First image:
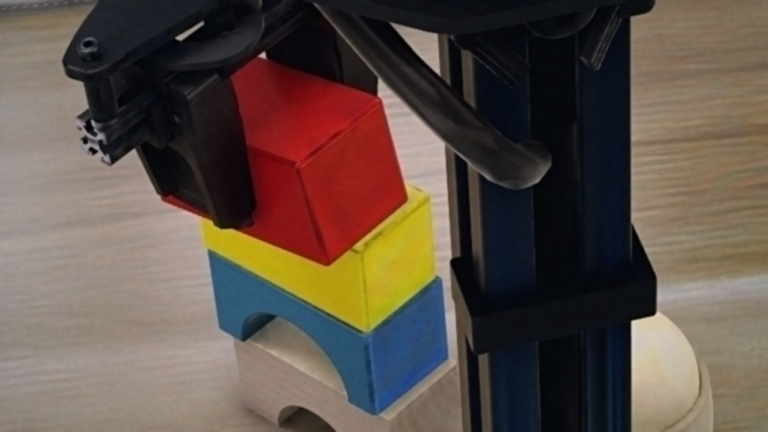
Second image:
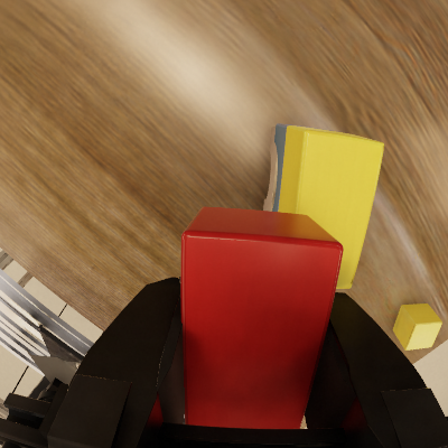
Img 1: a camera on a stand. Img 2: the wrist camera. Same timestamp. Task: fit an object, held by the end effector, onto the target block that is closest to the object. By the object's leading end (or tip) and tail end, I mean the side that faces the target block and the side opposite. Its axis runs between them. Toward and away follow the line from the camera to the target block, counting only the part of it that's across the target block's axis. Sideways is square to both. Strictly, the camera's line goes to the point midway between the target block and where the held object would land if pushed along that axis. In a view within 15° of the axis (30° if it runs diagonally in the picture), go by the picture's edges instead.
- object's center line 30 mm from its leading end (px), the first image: (254, 102)
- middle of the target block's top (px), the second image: (334, 219)
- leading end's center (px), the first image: (284, 201)
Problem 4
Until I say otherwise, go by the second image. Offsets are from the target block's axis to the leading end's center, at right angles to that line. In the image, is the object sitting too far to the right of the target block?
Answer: No
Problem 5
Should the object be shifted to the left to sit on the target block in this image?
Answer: No
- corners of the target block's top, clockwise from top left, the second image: (304, 128), (386, 143), (352, 291), (282, 289)
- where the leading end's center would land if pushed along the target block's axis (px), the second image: (242, 271)
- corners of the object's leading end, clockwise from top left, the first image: (159, 202), (243, 137), (413, 199), (328, 269)
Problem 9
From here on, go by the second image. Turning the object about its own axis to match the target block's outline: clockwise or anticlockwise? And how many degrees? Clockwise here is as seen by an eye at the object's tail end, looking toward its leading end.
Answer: anticlockwise, 1°
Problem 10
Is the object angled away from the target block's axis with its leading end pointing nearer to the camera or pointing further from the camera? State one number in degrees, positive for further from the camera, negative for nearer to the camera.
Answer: 9
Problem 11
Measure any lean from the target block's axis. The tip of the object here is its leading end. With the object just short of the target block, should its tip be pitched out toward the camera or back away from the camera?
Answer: Out toward the camera
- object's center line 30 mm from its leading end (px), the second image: (250, 370)
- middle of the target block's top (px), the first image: (311, 178)
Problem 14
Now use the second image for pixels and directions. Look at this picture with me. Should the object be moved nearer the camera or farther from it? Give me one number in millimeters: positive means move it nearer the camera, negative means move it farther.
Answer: +4.4 mm
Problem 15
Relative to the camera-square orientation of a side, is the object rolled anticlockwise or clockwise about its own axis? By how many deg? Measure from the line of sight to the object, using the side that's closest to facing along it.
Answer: clockwise, 8°
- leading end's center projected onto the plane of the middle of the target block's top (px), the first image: (293, 274)
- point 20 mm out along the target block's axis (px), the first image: (305, 118)
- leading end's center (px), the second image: (246, 309)
